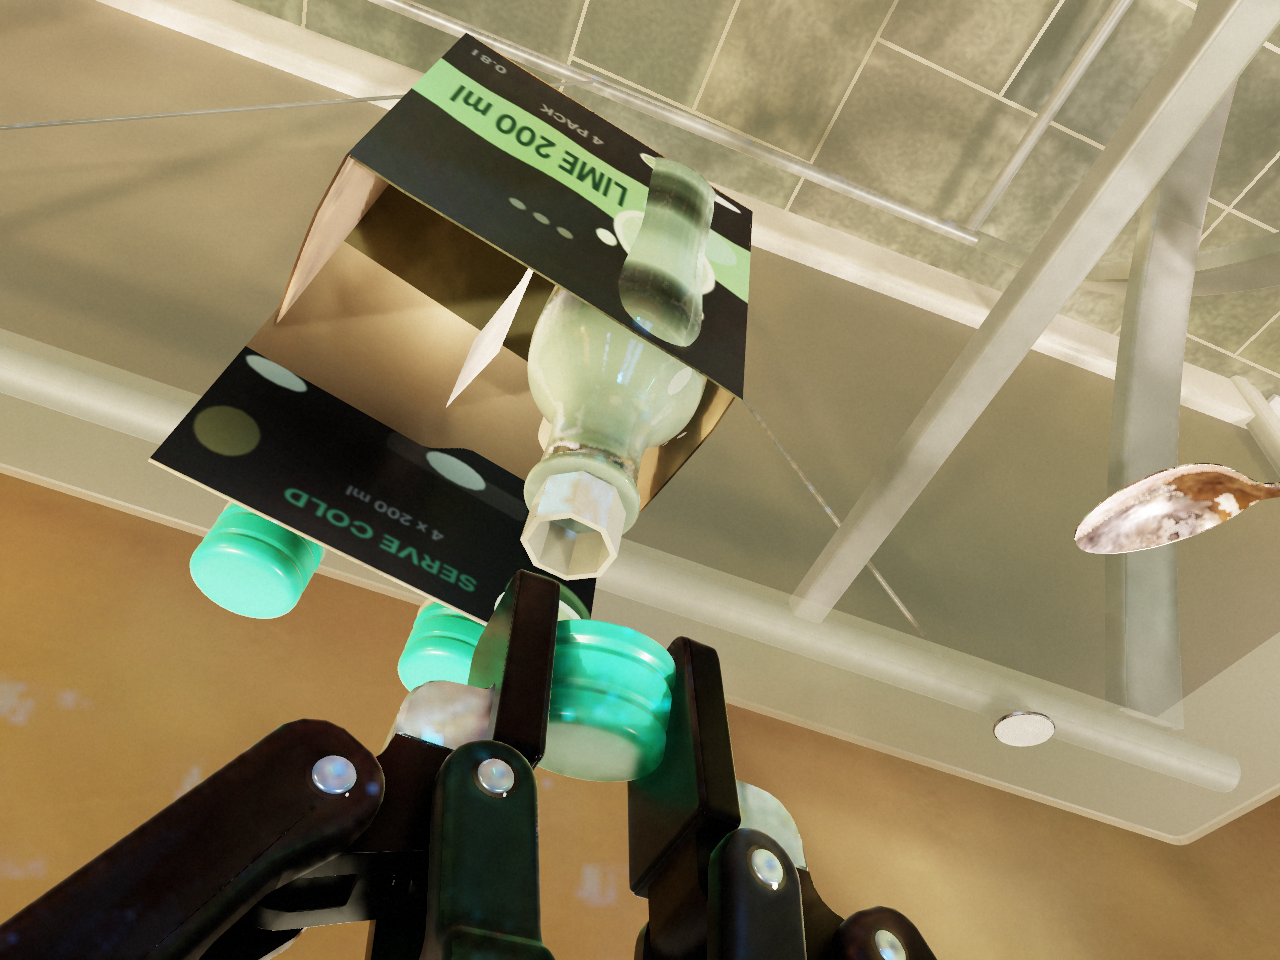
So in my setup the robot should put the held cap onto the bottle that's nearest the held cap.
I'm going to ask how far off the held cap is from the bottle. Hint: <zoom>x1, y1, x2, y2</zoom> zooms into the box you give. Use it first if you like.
<zoom>370, 190, 920, 740</zoom>
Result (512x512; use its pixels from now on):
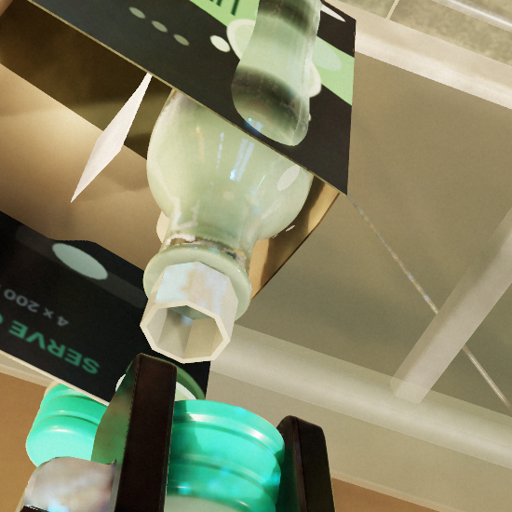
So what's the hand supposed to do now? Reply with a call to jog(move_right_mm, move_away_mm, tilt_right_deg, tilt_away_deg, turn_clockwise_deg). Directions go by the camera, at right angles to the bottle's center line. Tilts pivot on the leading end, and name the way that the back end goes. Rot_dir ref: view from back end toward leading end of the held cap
jog(-10.7, 14.3, 0, -9, 0)
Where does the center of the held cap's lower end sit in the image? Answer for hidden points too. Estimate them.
(214,435)
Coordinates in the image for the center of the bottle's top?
(185,333)
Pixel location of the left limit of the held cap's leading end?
(145,420)
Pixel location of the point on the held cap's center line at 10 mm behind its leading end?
(204,487)
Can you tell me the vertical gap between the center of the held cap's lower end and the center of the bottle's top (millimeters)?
36.2 mm
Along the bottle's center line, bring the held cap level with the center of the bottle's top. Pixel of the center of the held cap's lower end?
(242,300)
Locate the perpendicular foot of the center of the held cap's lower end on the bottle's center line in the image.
(148,466)
